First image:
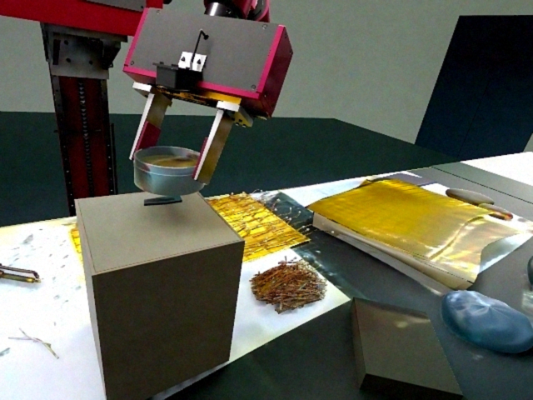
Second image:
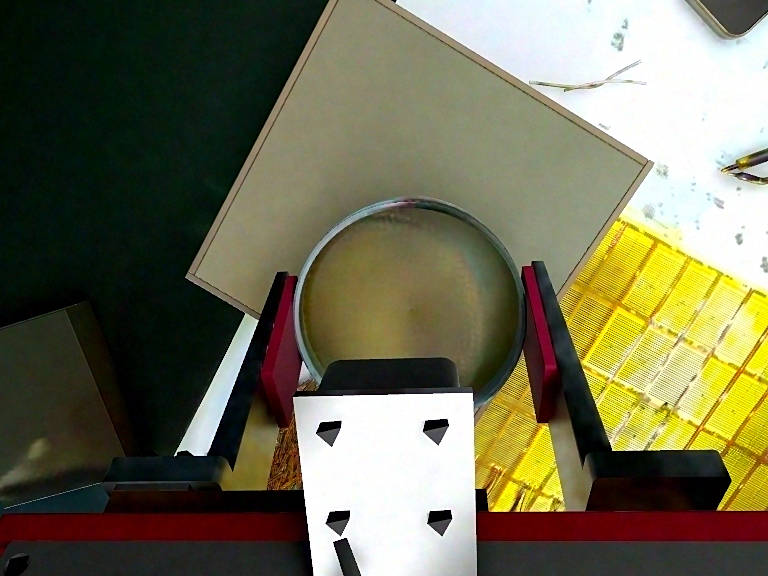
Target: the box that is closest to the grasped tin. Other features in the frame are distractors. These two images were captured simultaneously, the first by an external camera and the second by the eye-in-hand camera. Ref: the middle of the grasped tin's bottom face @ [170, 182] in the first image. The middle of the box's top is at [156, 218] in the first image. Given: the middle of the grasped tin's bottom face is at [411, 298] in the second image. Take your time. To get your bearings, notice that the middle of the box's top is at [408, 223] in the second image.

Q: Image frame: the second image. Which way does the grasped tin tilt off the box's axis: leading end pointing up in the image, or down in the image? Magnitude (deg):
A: Up, 1°
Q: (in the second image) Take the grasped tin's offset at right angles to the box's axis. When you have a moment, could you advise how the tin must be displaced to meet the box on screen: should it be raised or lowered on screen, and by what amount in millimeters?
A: Raised, 23.1 mm
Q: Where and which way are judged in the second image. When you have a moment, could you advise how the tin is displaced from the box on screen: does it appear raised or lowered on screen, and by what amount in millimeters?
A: Lowered, 23.1 mm
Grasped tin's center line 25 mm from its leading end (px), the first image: [171, 159]
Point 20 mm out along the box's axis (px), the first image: [156, 201]
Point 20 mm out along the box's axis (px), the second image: [406, 227]
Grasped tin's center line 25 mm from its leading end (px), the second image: [408, 317]
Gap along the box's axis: 32.8 mm
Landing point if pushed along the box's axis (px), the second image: [414, 281]
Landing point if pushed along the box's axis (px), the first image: [170, 210]
